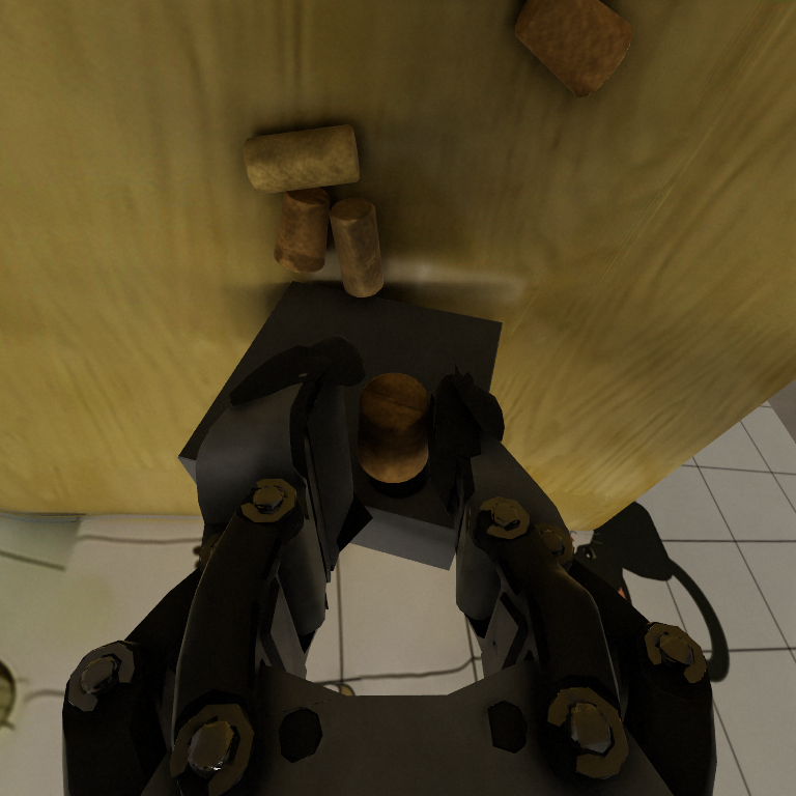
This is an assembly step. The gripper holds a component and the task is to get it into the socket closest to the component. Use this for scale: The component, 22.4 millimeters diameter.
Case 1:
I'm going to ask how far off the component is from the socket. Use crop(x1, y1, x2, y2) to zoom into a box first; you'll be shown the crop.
crop(310, 370, 530, 590)
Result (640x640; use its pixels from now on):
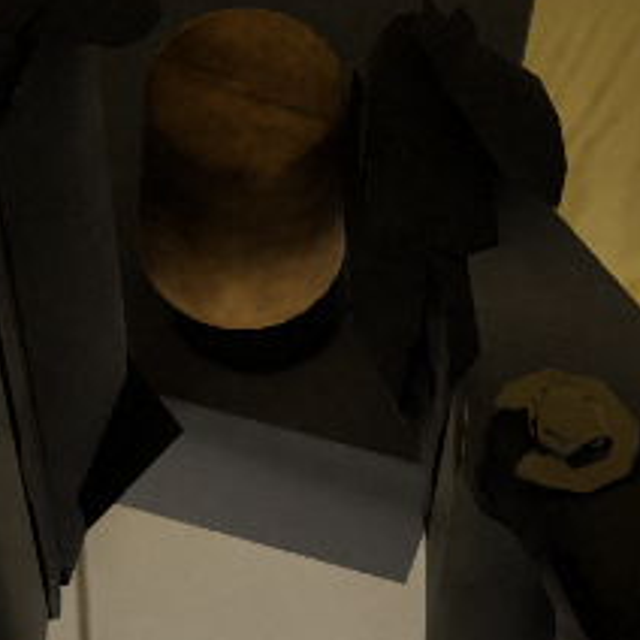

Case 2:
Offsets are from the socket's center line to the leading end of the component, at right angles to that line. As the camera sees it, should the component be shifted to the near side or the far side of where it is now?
the far side

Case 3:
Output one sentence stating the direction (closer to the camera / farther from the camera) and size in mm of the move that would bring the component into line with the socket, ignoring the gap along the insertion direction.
Move it 6 mm farther from the camera.

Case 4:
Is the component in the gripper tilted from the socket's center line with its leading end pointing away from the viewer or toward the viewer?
Away
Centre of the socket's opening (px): (256, 285)
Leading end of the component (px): (241, 232)
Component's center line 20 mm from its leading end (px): (244, 143)
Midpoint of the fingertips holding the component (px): (240, 78)
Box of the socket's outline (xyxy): [161, 205, 351, 373]
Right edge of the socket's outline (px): (352, 289)
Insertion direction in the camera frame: [-0.02, 0.61, 0.79]
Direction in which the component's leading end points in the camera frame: [-0.02, 0.52, 0.85]
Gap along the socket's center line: 22 mm
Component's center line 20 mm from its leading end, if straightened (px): (244, 124)
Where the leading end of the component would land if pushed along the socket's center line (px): (239, 327)
